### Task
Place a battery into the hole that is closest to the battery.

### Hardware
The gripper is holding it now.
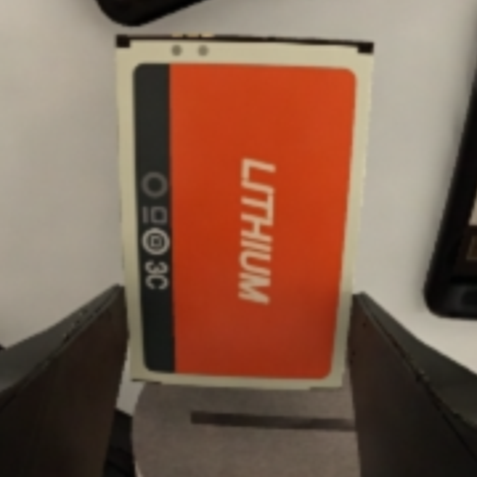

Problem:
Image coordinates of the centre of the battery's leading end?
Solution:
(235, 382)
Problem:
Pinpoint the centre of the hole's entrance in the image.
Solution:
(286, 422)
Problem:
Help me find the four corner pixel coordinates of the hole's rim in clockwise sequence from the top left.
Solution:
(190, 410), (380, 418), (382, 431), (188, 423)
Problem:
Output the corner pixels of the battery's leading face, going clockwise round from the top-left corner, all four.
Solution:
(135, 372), (337, 381), (338, 390), (132, 381)
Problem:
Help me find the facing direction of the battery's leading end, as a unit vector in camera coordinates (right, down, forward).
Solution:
[-0.02, 0.94, 0.34]
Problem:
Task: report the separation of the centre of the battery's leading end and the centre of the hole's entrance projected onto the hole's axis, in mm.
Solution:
19.6
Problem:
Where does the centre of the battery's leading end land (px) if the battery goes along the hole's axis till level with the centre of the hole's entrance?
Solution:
(232, 427)
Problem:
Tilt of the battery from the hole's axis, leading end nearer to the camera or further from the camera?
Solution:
nearer
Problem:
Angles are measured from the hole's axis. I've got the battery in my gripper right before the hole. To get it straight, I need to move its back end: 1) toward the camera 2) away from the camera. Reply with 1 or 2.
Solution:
1
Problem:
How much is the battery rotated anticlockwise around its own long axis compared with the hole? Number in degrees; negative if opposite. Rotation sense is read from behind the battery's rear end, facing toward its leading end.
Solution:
0
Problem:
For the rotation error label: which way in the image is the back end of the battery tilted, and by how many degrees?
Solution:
Left, 2°
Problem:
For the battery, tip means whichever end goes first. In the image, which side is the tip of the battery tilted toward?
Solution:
Right
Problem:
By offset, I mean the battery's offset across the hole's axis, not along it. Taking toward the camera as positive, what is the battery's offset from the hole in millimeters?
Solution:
3.6 mm
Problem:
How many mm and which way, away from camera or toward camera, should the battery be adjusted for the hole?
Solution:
3.6 mm away from the camera.
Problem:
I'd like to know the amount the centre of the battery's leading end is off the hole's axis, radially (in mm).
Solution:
15.4
